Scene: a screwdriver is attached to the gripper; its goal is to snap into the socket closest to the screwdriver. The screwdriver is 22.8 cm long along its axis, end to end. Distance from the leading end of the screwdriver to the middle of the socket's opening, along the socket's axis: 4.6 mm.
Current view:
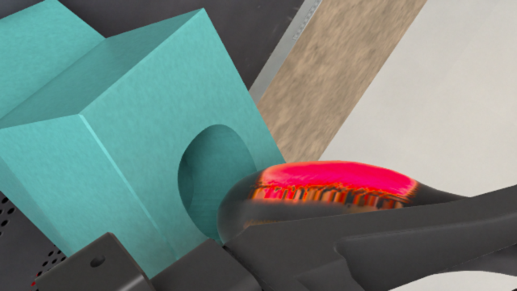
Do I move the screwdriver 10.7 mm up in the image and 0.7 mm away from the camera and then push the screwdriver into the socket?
Not yet. Tilt the screwdriver's rear end 4° up in the image and 7° toward the camera, pivoting on its leading end. Then make that move, and guide it straight in.

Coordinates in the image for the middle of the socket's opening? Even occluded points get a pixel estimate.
[220, 181]

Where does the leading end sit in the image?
[231, 218]

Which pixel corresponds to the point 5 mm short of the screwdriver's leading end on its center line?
[245, 219]

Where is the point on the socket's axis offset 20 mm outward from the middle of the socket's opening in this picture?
[273, 178]

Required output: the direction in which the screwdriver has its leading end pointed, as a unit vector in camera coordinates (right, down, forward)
[-0.83, 0.01, 0.55]

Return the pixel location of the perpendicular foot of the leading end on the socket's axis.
[232, 181]
